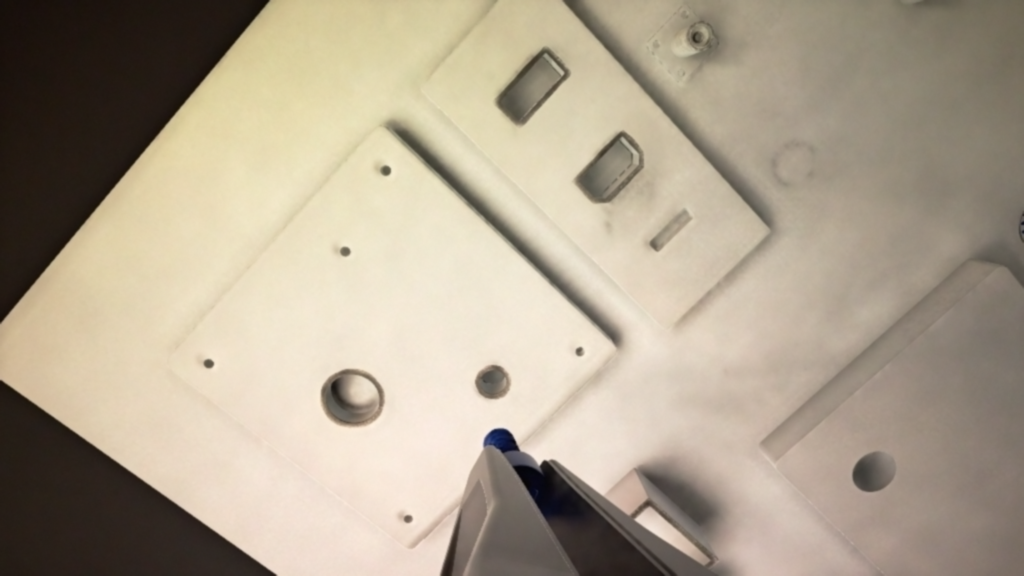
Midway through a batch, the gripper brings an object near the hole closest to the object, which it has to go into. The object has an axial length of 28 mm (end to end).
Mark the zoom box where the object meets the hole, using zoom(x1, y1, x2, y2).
zoom(380, 280, 580, 480)
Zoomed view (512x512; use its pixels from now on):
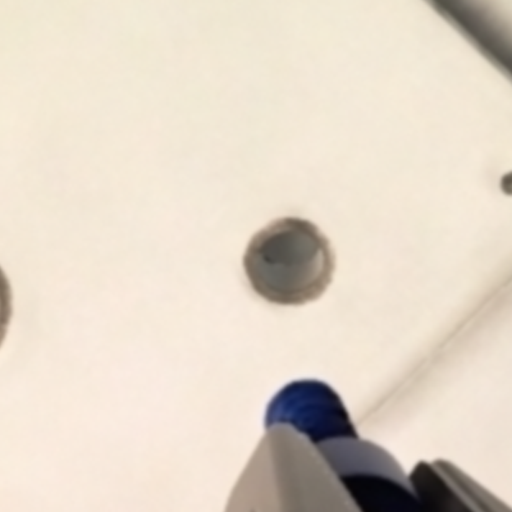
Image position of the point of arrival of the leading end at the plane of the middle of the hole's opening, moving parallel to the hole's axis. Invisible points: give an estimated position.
x=284, y=197
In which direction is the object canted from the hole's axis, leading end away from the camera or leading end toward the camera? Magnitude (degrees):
7° away
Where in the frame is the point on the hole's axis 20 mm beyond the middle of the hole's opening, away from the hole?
x=295, y=327
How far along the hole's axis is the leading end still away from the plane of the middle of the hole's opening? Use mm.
59.1 mm
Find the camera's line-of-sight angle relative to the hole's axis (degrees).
24
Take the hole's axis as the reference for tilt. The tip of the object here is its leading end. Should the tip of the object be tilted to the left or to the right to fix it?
The tip should be tilted to the right.
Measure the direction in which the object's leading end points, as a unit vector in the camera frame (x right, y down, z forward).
[-0.17, -0.12, 0.98]
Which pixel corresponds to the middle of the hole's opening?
x=290, y=262
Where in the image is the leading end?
x=303, y=416
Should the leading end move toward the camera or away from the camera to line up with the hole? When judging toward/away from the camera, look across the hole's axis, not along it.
away
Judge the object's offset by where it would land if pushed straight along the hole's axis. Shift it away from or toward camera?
Away
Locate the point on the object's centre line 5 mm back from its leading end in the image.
x=311, y=436
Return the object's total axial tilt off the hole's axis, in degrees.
10
